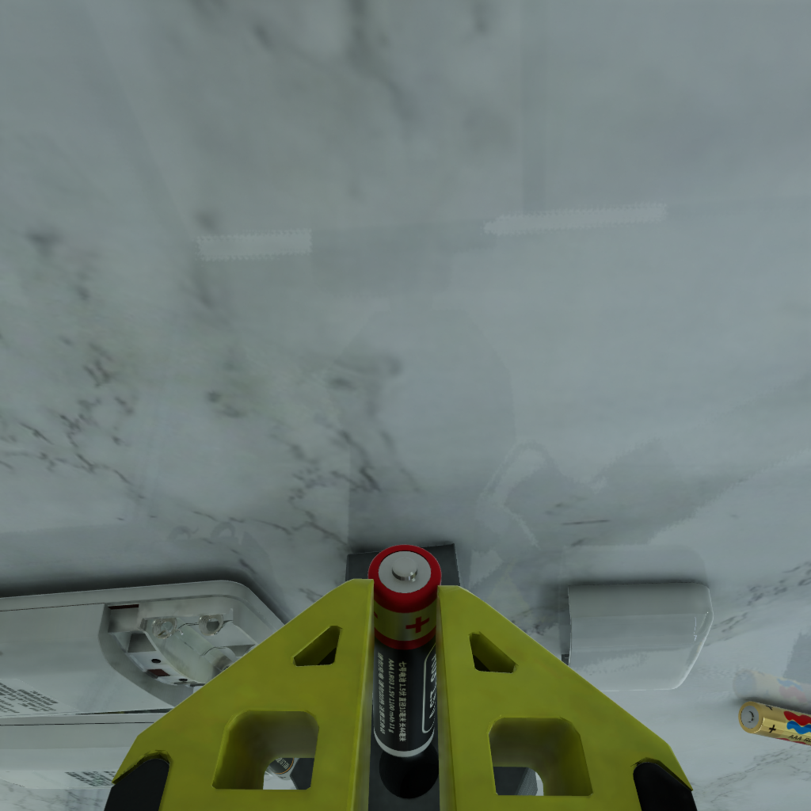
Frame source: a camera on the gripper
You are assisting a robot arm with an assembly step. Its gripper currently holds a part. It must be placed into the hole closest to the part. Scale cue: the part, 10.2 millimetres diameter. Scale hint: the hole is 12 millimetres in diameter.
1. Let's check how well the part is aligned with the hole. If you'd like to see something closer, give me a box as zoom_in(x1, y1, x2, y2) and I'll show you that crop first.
zoom_in(320, 571, 560, 811)
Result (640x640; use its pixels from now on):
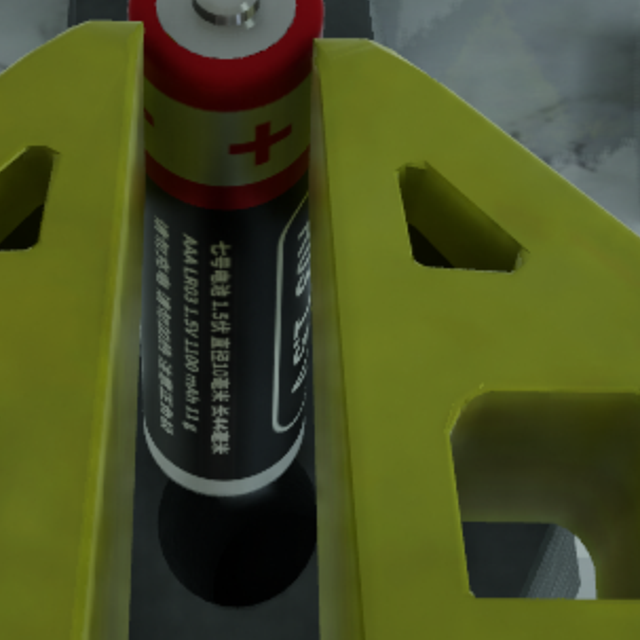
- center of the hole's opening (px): (238, 519)
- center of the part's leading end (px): (224, 427)
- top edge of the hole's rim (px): (237, 434)
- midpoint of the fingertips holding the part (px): (227, 7)
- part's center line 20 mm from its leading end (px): (224, 253)
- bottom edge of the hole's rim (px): (238, 607)
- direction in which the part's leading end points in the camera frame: [0.00, 0.75, 0.66]
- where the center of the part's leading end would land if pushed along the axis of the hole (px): (280, 521)

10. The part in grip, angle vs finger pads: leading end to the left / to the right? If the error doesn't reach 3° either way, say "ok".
ok

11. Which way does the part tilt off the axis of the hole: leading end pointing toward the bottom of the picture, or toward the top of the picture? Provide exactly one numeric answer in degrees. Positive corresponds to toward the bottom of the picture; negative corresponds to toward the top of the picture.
15

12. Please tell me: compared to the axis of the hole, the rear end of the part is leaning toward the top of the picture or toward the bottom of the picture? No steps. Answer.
up

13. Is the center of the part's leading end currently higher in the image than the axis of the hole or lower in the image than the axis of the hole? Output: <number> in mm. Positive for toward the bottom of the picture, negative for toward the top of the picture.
0.2

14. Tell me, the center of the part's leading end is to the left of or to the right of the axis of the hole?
right

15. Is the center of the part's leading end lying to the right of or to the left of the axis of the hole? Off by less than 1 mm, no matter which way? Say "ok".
right

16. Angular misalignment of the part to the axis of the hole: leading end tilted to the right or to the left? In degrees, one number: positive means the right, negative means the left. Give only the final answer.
-8
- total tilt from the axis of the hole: 17°
